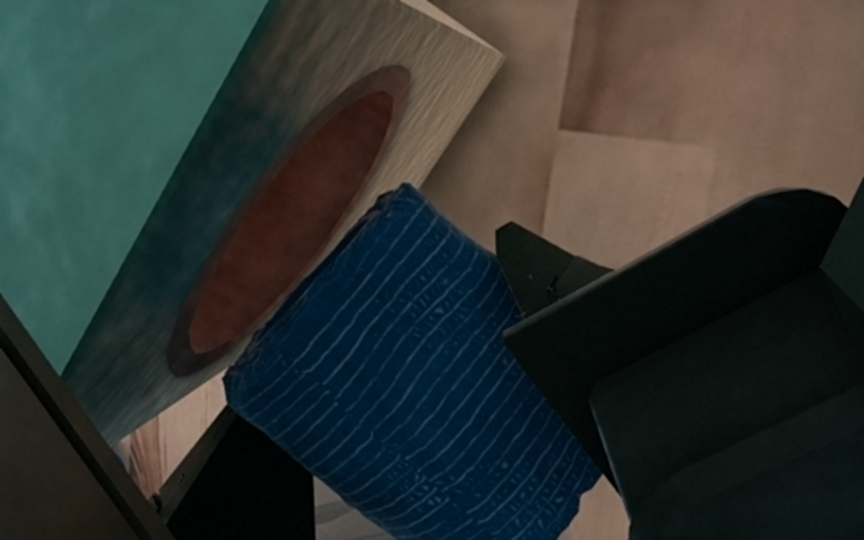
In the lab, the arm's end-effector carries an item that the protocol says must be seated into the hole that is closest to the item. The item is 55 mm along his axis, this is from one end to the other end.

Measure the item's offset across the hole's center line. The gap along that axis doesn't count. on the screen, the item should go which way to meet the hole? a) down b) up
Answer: b
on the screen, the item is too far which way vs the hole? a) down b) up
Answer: a
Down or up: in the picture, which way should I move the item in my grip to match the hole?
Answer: up
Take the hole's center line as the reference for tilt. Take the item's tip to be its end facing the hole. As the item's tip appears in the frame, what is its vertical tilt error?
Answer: Tip tilted up
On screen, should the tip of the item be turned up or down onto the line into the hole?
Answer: down
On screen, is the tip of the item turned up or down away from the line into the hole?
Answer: up
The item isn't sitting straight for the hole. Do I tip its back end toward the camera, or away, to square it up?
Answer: Toward
